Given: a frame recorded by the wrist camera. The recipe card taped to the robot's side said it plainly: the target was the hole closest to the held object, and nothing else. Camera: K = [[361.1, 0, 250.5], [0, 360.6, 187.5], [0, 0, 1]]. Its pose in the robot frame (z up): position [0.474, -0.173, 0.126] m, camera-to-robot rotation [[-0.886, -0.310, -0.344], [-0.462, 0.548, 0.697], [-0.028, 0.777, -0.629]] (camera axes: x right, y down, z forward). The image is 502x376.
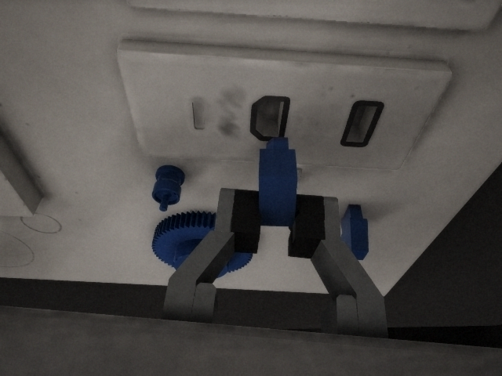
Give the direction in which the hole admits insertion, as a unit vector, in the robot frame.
[0.00, 0.00, -1.00]
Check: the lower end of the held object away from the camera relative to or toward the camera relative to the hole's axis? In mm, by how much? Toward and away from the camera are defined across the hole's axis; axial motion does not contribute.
Away, 6.2 mm
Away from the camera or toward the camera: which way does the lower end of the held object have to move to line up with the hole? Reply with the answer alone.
Toward
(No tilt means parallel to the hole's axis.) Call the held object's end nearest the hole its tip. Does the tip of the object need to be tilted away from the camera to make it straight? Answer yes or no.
no
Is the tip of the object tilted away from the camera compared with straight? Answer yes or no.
yes
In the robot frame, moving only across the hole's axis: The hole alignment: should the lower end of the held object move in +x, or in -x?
+x
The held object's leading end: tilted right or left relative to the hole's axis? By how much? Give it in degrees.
Right, 1°
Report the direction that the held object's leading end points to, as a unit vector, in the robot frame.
[-0.13, 0.19, -0.97]
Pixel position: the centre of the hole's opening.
(268, 120)
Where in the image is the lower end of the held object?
(276, 157)
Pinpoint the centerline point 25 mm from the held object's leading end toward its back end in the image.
(276, 199)
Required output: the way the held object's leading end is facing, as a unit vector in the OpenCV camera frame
[0.05, -0.62, 0.79]
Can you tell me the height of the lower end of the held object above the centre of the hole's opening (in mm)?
14.5 mm
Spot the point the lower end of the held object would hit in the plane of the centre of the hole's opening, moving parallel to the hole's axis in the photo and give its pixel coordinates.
(276, 131)
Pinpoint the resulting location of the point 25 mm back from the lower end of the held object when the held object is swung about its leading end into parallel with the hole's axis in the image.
(277, 210)
